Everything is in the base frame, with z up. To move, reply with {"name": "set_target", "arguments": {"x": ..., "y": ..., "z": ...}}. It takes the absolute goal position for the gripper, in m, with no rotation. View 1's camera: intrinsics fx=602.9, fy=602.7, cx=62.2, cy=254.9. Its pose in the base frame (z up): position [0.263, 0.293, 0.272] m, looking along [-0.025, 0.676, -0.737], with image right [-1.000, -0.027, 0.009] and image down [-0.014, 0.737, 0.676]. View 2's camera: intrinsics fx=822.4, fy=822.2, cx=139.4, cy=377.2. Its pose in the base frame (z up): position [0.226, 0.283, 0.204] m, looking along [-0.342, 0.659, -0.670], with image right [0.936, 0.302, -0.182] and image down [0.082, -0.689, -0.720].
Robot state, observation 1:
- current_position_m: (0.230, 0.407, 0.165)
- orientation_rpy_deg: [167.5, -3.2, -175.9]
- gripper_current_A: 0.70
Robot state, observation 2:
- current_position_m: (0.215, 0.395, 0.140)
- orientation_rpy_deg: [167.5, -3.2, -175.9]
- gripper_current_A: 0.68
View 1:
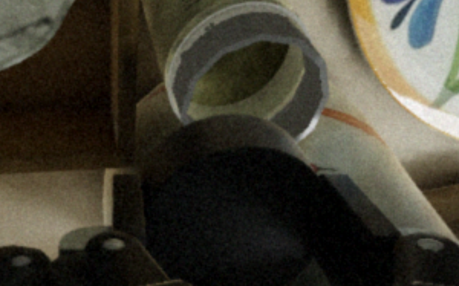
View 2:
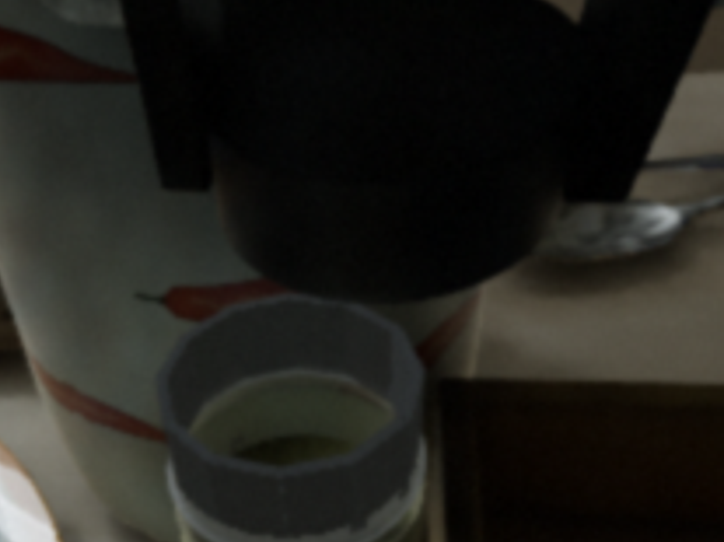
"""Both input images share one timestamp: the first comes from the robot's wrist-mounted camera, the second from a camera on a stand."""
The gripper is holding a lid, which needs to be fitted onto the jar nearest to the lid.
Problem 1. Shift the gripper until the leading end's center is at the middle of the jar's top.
{"name": "set_target", "arguments": {"x": 0.201, "y": 0.381, "z": 0.113}}
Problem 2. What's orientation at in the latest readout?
[167.5, -3.2, -175.9]
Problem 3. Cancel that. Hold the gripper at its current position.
{"name": "set_target", "arguments": {"x": 0.215, "y": 0.395, "z": 0.140}}
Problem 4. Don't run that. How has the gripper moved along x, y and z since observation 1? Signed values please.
(-0.015, -0.012, -0.025)
